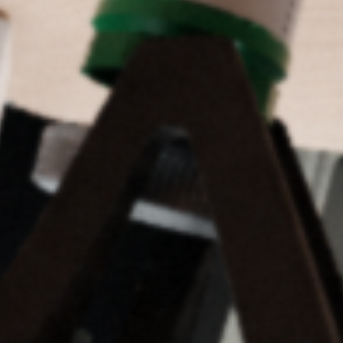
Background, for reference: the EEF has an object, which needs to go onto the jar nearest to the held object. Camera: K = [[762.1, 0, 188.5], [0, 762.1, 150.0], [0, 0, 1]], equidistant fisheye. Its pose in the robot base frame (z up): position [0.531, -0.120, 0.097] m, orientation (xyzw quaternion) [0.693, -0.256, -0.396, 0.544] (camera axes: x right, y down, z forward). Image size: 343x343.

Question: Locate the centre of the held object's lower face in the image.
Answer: (160, 162)

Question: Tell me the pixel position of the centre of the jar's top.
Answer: (175, 98)

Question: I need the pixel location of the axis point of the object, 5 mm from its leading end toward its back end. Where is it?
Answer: (152, 190)

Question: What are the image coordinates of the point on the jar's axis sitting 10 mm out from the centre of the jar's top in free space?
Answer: (159, 152)

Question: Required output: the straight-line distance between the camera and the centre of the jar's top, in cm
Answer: 13.5 cm

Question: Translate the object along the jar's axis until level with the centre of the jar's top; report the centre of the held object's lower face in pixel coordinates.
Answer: (179, 96)

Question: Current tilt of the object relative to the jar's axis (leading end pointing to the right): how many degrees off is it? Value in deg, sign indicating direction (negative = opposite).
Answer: -0.6

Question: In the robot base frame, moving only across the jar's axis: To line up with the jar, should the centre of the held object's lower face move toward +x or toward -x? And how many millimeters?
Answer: -x, 2.6 mm

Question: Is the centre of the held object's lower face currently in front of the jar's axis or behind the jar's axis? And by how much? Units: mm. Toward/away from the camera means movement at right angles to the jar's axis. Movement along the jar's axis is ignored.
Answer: Unclear from this view: somewhere between 6.0 mm in front and 11.0 mm behind. I'd look again from closer, or from another side.

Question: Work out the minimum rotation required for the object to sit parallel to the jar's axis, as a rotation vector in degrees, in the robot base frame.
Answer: [2, -4, 0]

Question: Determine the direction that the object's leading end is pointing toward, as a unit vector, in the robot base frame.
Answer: [-0.07, -0.03, -1.00]

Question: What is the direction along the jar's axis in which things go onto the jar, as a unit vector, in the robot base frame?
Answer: [0.00, 0.00, -1.00]

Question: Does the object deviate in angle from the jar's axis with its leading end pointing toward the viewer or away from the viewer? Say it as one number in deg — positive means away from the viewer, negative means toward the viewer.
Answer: 4.2

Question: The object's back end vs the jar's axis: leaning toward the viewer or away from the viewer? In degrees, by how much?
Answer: Toward, 4.2°
